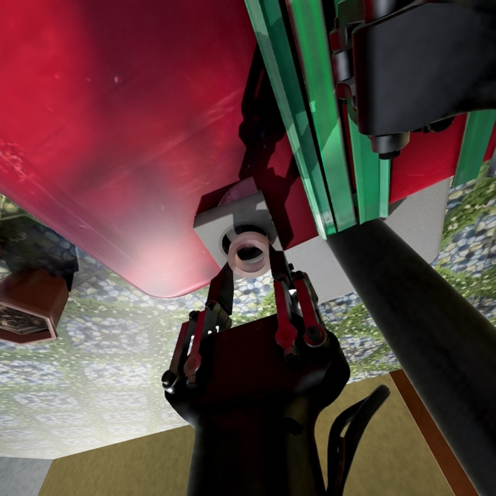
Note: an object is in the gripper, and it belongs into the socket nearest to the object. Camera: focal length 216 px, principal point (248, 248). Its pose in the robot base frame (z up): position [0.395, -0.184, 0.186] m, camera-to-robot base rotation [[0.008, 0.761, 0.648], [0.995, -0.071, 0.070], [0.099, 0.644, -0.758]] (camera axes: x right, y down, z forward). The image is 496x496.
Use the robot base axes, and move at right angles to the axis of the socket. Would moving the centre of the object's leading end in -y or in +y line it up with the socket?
-y

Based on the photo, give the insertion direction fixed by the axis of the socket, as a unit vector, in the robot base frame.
[0.00, 0.00, -1.00]

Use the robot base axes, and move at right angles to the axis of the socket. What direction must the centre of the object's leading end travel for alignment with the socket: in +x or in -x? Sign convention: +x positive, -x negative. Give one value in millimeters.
-4.1

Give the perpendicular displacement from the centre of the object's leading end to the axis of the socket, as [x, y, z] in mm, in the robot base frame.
[-4.1, -4.9, 0.0]

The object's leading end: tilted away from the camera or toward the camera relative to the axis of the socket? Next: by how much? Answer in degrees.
Away, 13°

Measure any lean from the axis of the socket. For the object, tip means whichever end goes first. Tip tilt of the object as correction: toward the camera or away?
As correction, the tip should be tilted 13° toward the camera.
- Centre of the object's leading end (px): (250, 250)
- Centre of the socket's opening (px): (245, 243)
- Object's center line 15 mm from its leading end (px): (250, 258)
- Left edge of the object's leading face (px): (229, 253)
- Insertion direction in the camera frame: [-0.10, -0.64, 0.76]
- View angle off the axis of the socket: 39°
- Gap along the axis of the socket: 6.8 mm
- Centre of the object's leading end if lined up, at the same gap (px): (245, 248)
